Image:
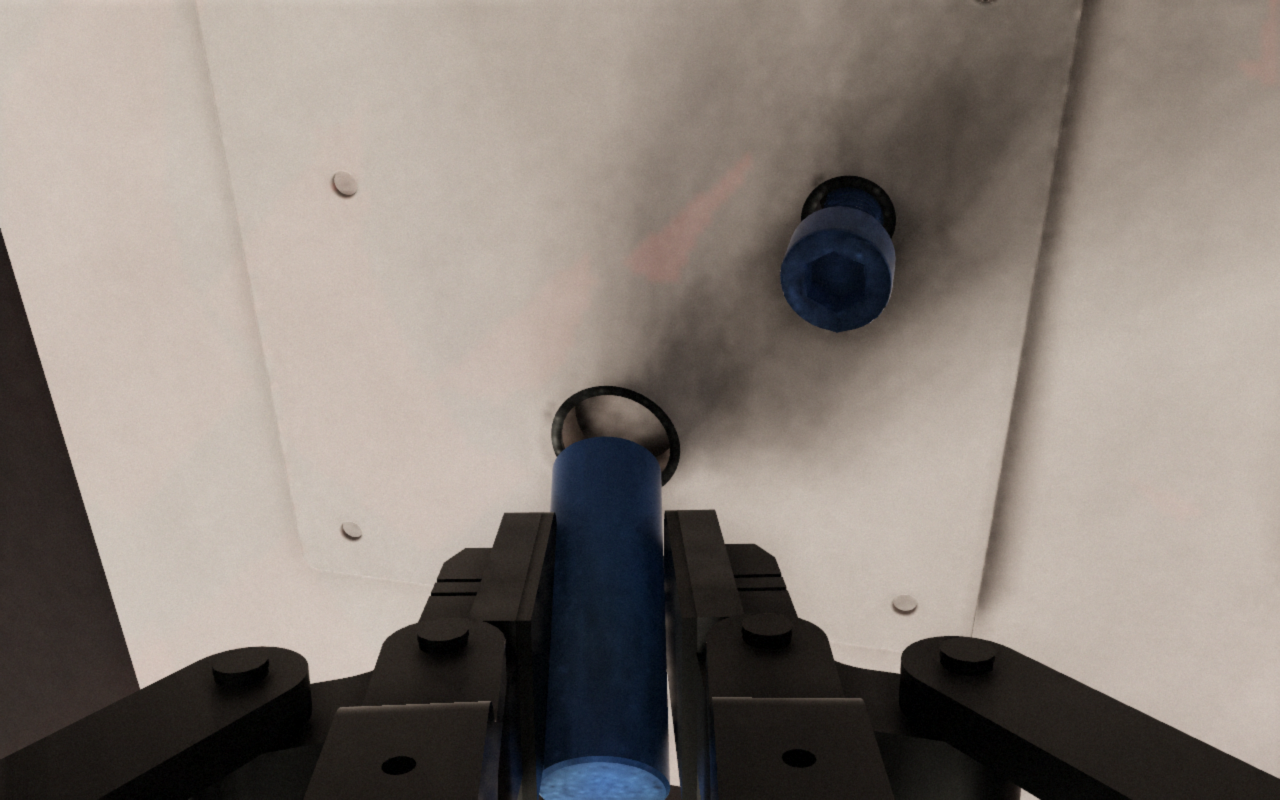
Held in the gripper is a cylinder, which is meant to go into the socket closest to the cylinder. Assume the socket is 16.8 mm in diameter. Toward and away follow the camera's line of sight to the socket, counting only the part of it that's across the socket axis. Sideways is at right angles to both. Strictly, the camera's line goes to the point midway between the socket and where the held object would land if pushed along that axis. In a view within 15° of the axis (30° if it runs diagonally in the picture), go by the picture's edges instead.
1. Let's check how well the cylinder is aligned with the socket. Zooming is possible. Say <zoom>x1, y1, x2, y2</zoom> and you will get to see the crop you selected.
<zoom>210, 260, 750, 800</zoom>
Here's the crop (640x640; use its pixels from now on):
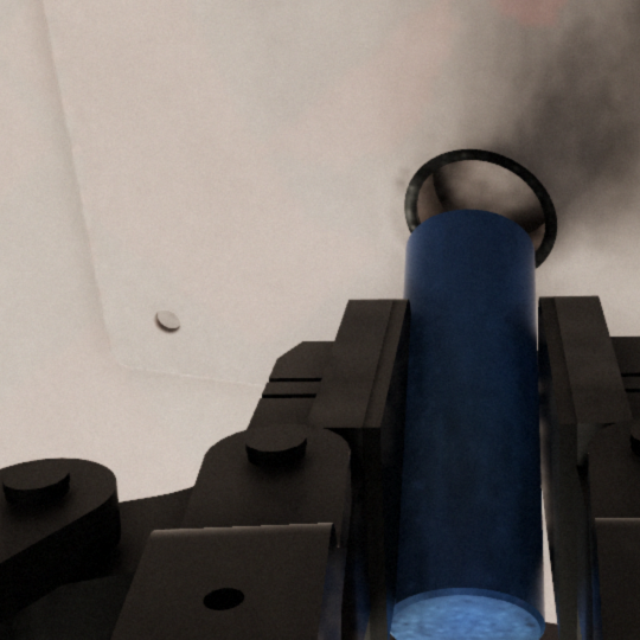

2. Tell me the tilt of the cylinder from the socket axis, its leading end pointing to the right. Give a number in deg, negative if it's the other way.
-17

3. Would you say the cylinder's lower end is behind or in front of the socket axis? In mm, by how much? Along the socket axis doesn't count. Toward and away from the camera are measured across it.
1.6 mm behind

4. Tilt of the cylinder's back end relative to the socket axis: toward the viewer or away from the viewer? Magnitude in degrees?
11° away

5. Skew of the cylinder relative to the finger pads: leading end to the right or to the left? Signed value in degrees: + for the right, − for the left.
1
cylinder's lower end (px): [470, 249]
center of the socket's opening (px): [480, 217]
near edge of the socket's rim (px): [502, 166]
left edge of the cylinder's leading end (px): [407, 237]
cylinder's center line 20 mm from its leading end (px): [468, 383]
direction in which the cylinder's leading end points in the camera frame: [-0.01, -0.72, 0.69]
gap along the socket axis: 4.7 mm
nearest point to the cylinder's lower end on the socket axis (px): [471, 237]
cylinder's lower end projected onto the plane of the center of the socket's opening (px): [479, 228]
